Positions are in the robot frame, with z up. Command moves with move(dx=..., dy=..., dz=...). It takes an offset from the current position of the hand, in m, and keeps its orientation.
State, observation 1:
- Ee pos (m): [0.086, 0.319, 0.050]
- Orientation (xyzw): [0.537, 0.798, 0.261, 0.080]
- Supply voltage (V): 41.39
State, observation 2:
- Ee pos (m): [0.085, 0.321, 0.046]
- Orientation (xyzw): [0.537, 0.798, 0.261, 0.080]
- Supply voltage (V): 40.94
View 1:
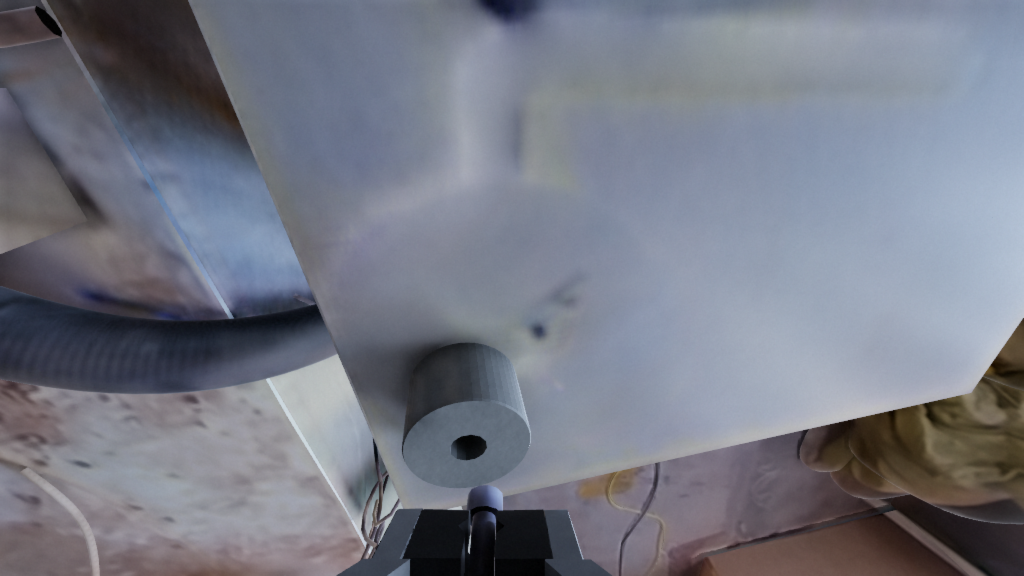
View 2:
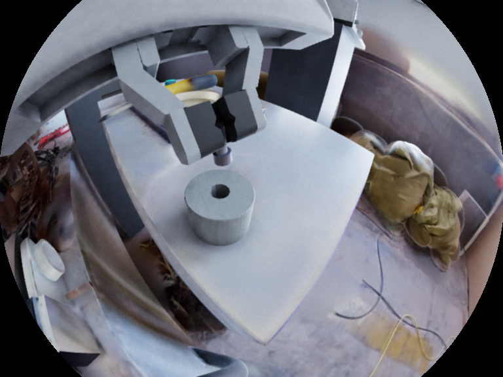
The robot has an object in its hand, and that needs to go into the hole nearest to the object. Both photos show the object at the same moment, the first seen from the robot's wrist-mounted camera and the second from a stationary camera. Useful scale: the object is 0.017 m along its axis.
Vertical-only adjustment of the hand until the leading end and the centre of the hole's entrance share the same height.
move(dx=0.000, dy=0.000, dz=-0.015)

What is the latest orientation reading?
[0.537, 0.798, 0.261, 0.080]

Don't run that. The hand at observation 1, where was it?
[0.086, 0.319, 0.050]
